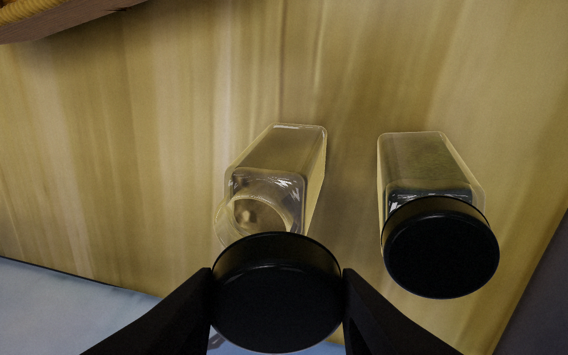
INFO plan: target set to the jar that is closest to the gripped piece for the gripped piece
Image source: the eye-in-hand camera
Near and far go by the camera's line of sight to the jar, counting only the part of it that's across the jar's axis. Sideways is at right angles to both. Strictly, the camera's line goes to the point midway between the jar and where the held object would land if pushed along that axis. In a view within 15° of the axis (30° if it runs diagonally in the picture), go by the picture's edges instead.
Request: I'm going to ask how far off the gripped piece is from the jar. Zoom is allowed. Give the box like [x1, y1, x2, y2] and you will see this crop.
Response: [170, 75, 450, 355]
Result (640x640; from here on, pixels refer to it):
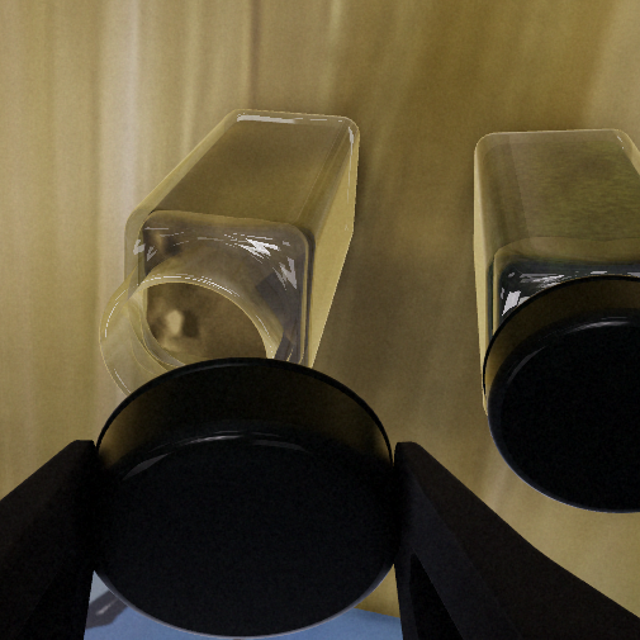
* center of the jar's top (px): (187, 356)
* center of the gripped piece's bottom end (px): (243, 470)
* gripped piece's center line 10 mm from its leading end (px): (243, 527)
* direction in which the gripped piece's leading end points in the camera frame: [-0.02, -0.51, 0.86]
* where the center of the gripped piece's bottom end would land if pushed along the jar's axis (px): (289, 346)
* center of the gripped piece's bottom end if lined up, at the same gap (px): (118, 476)
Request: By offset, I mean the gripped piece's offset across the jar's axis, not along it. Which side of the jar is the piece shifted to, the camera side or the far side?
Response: The camera side, 12.5 mm.
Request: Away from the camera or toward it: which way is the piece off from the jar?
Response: toward
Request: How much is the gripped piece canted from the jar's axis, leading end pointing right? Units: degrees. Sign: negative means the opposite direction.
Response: -15
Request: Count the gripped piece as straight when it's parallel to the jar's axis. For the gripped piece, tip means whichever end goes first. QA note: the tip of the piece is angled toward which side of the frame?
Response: Left
